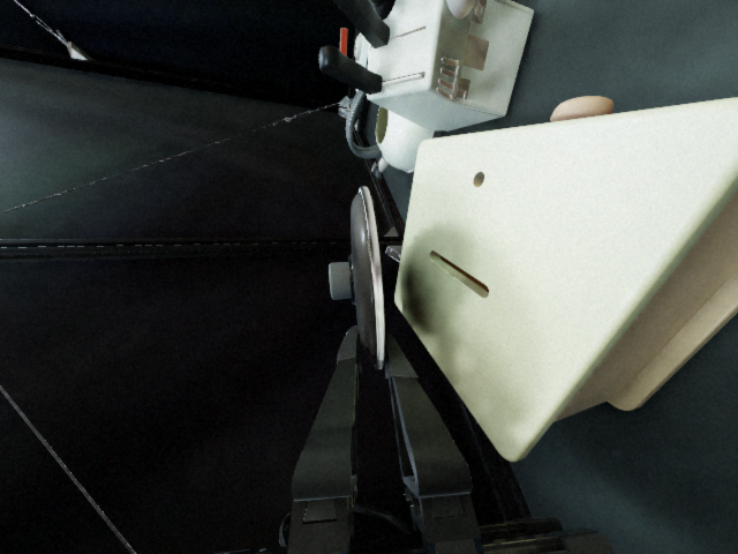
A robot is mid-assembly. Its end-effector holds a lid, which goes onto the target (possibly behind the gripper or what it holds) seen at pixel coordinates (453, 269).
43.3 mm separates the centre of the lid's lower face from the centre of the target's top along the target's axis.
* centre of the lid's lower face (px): (373, 277)
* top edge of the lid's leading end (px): (367, 200)
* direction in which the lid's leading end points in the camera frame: [0.99, -0.08, 0.07]
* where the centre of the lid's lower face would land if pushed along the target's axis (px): (426, 273)
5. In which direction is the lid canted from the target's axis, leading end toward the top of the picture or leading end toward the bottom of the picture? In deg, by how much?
up, 1°
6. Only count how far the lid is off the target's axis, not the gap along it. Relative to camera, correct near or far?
Near
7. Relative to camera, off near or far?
Far
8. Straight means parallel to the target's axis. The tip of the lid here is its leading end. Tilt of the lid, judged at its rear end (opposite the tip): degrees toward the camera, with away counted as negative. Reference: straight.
-13°
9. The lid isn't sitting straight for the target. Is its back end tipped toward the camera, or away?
Away
